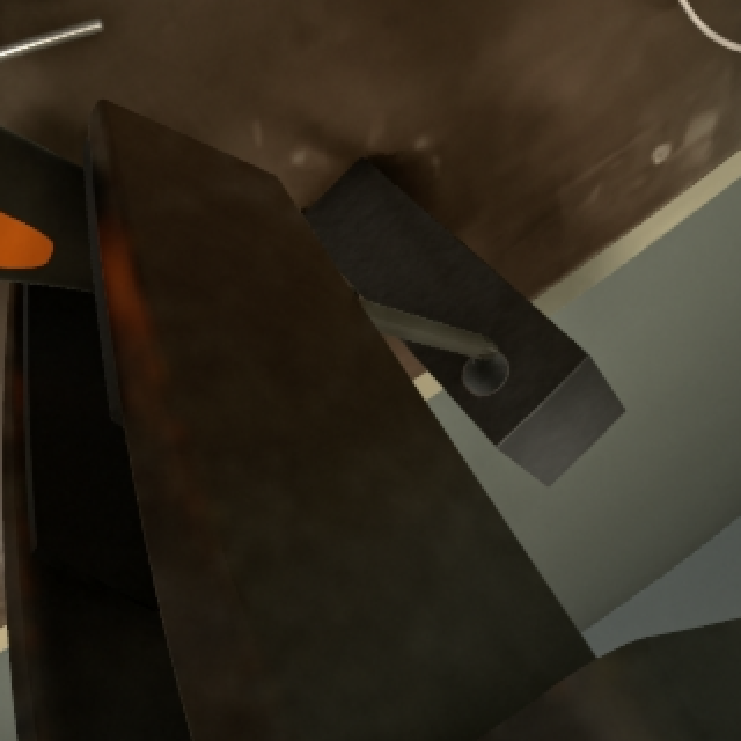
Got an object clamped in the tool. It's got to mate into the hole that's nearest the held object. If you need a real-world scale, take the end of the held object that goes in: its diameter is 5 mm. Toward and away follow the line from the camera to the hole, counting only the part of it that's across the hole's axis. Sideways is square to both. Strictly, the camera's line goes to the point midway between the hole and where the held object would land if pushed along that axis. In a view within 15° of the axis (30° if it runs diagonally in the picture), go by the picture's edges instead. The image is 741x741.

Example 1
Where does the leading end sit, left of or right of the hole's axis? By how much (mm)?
Right, 5 mm
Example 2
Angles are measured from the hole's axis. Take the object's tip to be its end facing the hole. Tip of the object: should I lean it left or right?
Left.
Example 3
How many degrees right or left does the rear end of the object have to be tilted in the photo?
18° right.
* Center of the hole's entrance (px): (485, 372)
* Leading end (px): (497, 351)
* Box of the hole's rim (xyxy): [464, 351, 507, 394]
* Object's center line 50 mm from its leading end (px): (328, 304)
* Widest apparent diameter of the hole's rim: 46 px
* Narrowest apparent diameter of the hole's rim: 39 px
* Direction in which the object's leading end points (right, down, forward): [0.71, 0.25, 0.65]
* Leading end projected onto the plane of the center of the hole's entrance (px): (503, 358)
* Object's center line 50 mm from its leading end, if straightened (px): (388, 236)
